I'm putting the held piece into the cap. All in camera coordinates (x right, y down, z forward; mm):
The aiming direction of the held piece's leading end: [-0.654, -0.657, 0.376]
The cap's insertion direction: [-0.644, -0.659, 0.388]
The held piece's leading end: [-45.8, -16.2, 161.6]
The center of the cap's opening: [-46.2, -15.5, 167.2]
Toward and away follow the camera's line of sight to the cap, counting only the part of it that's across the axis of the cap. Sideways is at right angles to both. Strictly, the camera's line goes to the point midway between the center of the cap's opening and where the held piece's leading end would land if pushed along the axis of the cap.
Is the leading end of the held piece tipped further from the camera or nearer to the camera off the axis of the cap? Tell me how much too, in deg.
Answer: 1 degree nearer

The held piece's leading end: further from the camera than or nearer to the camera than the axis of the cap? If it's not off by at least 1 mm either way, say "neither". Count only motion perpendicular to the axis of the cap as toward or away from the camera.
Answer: Nearer

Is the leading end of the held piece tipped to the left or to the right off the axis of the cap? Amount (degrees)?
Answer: 1 degree left
